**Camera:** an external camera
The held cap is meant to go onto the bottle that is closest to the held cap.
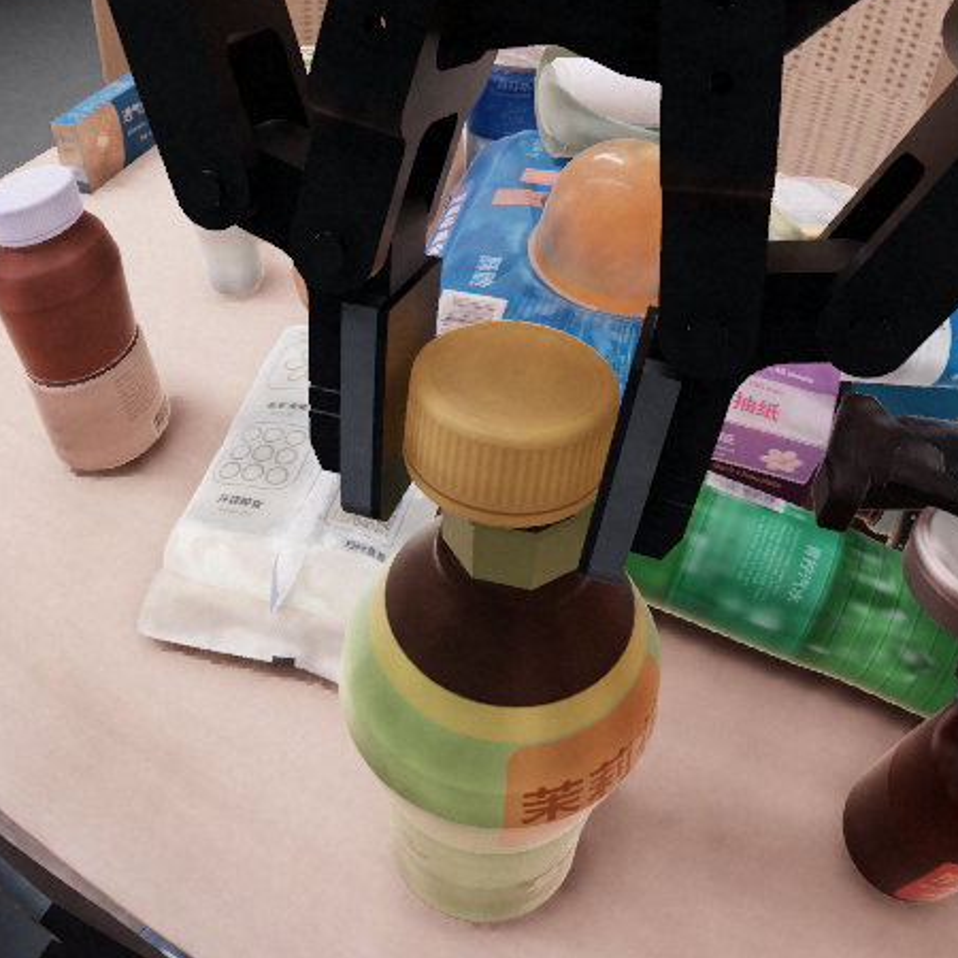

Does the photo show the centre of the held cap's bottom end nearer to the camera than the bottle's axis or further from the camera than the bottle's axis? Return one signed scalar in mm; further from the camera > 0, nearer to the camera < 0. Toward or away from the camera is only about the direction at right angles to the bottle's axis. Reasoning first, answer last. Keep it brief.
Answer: Bottom at (505, 457), bottle at (522, 478)
Gap along the axis ≈ 7.0 mm
Pushed straight on, it lands at (503, 488)
Its miss has a component of 11.4 px nearer to the camera
Scale that way ≈ 4.47 px/mm
Offset = 11.4 / 4.47 = 2.6 mm
=> -2.6
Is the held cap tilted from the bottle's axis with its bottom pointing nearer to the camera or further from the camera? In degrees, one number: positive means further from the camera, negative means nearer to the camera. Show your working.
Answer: Bottom at (505, 457)
10 mm back along its center line: (512, 407)
If it were straight, that would be at (509, 409)
The difference has a component of 3.0 px further from the camera
At about 4.49 px/mm, that's 3.0 / 4.49 = 0.7 mm
Its tail end leans asin(0.7 / 10) = 4° that way, so its bottom points nearer to the camera
=> -4
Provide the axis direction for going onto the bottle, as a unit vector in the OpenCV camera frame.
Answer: [-0.07, 0.62, 0.78]
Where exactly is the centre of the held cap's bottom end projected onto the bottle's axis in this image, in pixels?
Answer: (525, 448)
